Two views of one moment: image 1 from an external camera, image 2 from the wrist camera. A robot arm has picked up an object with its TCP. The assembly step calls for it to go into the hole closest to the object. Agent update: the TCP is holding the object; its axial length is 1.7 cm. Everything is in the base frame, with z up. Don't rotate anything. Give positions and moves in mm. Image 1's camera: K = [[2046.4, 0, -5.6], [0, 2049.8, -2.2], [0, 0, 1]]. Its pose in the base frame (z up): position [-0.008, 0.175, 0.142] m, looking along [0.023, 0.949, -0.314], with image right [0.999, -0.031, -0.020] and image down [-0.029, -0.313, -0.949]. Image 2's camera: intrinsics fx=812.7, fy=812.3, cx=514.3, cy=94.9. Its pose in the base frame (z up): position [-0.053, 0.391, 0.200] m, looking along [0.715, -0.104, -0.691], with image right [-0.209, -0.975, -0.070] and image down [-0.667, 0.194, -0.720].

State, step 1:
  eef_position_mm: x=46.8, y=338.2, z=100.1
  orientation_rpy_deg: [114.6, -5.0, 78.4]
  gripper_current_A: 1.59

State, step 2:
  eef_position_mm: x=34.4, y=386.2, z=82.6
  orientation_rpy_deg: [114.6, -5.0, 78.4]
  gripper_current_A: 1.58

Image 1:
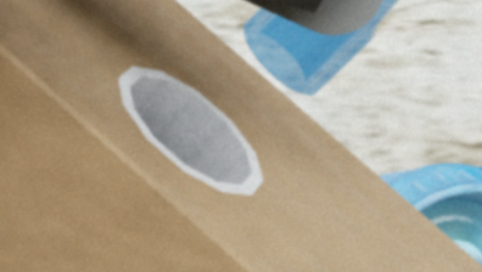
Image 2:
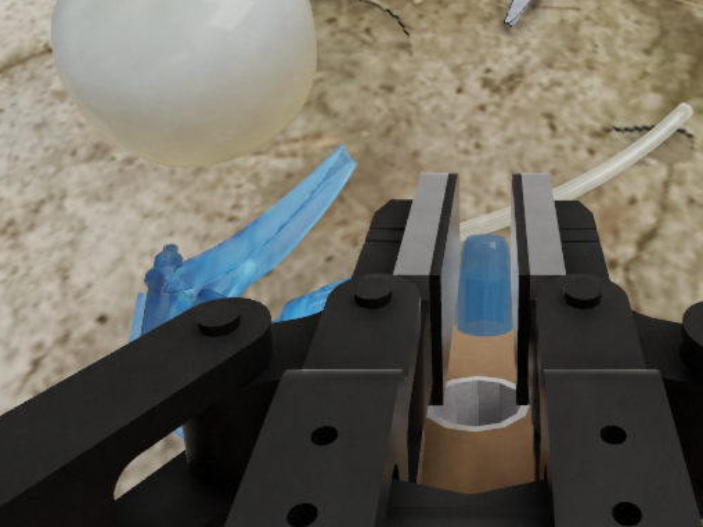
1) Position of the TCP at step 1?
x=46.8, y=338.2, z=100.1

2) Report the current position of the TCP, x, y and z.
x=34.4, y=386.2, z=82.6

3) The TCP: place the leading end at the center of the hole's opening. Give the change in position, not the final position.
x=-9.3, y=4.2, z=-9.8
